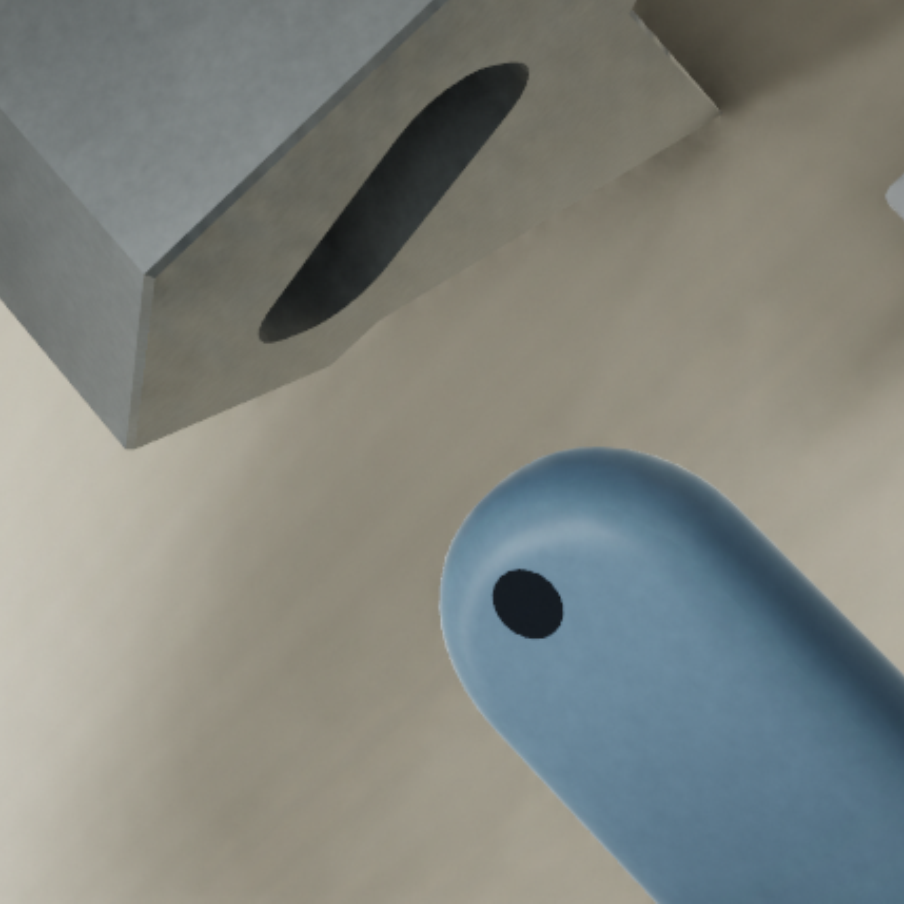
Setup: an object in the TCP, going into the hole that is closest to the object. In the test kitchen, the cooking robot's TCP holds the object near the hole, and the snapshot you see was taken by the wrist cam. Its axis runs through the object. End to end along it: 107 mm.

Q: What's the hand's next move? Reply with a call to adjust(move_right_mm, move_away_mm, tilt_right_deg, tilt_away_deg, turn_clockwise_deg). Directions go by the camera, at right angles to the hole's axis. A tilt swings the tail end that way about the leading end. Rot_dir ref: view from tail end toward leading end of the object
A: adjust(10.7, 2.9, -2, -5, 0)
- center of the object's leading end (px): (488, 492)
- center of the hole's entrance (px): (390, 210)
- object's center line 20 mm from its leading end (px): (649, 660)
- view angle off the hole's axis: 73°
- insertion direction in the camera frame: [-0.65, -0.73, 0.20]
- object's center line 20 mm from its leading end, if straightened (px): (644, 667)
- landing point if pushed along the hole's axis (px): (299, 281)
